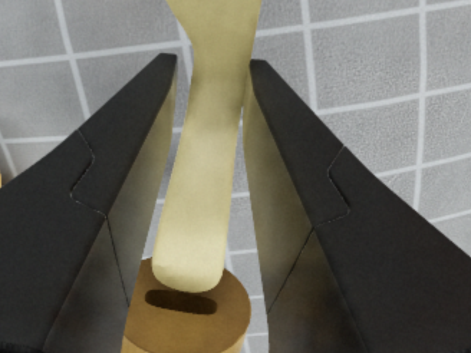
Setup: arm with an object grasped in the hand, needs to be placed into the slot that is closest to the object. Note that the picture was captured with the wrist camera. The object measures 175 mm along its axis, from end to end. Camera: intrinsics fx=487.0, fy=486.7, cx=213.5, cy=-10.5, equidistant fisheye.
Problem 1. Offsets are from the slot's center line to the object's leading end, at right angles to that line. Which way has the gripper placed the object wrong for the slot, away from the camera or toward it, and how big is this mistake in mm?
Away from the camera, 4 mm.

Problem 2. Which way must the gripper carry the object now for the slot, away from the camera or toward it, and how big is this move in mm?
Toward the camera, 4 mm.

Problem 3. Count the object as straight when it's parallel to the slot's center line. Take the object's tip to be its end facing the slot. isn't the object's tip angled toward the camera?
no

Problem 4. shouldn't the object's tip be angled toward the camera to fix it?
yes
